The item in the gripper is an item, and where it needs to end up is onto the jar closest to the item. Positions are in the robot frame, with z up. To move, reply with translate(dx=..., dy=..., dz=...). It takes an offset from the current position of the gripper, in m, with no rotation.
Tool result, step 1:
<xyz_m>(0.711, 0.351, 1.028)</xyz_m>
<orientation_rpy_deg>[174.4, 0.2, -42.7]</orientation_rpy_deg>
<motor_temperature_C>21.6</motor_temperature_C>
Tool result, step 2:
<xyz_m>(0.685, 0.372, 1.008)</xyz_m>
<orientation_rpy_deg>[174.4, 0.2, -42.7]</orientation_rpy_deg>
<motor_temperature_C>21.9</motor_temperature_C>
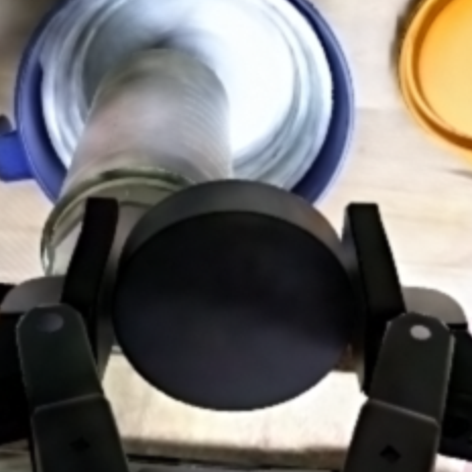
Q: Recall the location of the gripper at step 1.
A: (0.711, 0.351, 1.028)
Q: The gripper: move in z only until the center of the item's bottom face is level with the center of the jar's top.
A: translate(dx=0.000, dy=0.000, dz=-0.017)
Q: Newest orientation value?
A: [174.4, 0.2, -42.7]
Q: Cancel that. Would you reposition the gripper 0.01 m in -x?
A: translate(dx=-0.010, dy=0.000, dz=0.000)
